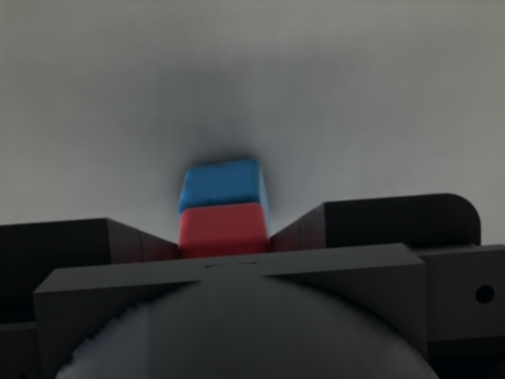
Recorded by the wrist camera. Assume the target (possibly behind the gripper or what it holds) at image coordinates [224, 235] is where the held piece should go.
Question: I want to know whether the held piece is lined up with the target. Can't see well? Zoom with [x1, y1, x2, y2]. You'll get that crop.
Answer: [130, 150, 300, 320]
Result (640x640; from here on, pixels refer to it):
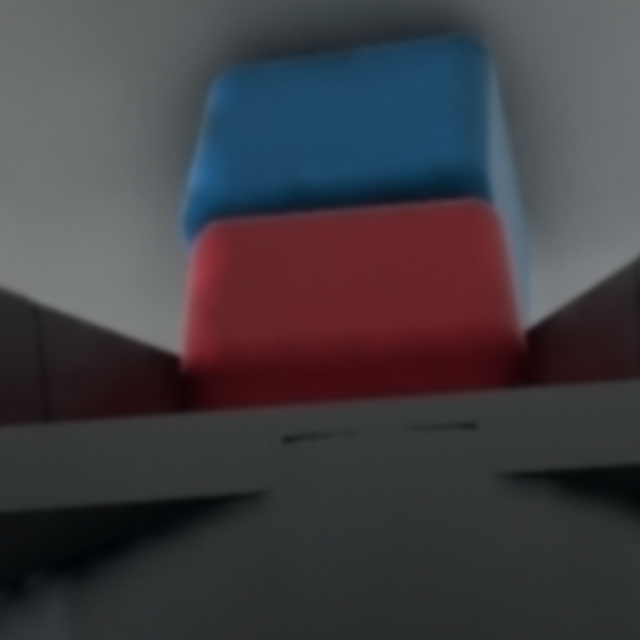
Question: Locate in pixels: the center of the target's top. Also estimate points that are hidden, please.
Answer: (357, 320)
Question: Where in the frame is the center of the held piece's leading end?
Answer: (360, 342)
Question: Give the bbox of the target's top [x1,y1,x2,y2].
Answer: [178, 178, 527, 452]
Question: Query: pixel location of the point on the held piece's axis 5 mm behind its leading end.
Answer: (361, 372)
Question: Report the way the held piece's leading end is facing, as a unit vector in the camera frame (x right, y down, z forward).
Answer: [-0.06, -0.40, 0.92]
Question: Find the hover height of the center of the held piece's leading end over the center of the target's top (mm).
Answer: 5.5 mm
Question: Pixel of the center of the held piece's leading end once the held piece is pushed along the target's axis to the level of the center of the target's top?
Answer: (363, 304)
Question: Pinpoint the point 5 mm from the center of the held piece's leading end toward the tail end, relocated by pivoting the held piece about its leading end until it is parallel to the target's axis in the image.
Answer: (356, 379)
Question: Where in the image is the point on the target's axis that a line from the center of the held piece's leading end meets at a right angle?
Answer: (353, 359)
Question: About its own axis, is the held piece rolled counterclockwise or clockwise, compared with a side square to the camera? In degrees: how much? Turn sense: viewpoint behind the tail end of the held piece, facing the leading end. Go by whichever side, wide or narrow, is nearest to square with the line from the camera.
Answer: counterclockwise, 3°
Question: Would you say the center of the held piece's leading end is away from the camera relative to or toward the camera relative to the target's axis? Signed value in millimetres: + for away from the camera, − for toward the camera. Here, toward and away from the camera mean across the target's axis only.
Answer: -1.8
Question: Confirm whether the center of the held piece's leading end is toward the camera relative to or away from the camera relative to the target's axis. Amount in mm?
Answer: toward, 1.8 mm
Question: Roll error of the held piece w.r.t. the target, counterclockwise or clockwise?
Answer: clockwise
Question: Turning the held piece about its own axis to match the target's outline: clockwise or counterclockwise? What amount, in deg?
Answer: counterclockwise, 7°
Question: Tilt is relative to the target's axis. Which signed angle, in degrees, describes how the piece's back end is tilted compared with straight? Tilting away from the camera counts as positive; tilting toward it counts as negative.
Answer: -8°
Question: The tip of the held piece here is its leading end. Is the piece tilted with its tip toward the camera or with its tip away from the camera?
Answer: It's tilted 8° with its tip away from the camera.
